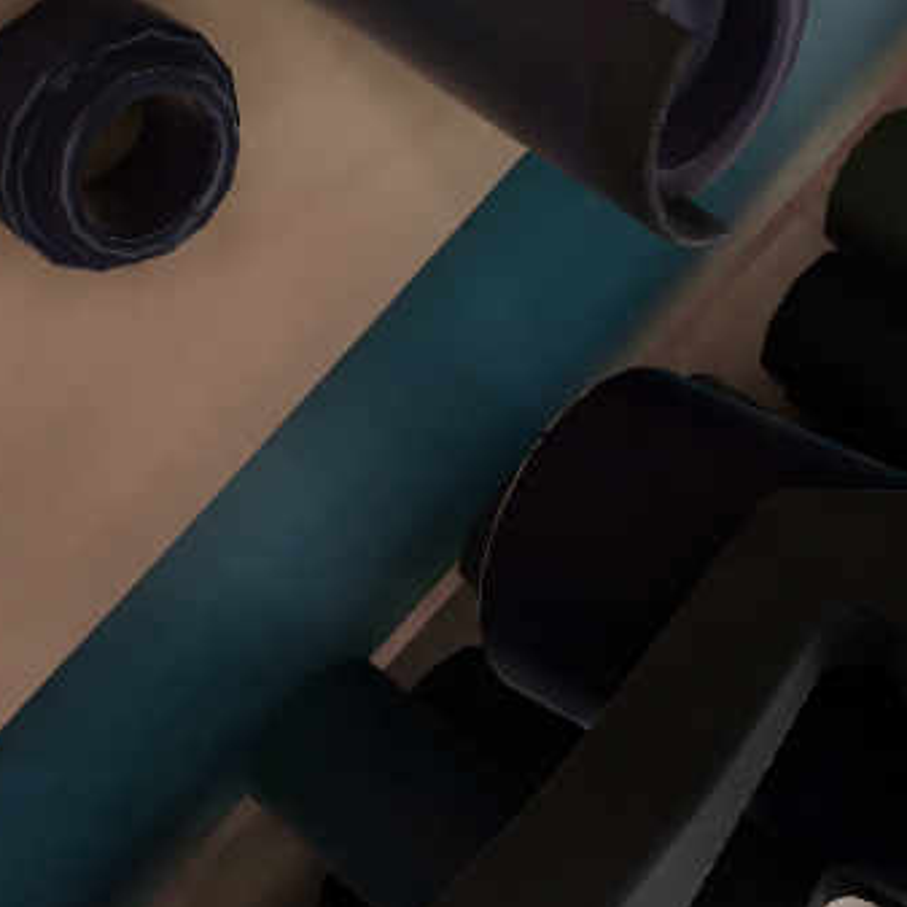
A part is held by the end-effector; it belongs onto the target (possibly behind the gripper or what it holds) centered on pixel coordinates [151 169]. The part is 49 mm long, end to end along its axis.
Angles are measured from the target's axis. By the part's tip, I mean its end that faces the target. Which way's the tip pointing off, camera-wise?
Away from the camera.
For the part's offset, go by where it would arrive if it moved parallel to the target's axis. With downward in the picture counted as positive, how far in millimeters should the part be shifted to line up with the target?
-2.2 mm
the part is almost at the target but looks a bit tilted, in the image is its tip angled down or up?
its tip is angled down.
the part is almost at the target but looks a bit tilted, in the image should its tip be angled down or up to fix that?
its tip should be angled up.
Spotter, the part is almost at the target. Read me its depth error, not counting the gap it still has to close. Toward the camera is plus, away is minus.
-11.0 mm
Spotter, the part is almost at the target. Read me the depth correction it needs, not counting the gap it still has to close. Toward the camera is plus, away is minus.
+11.0 mm
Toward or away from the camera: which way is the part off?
Away from the camera
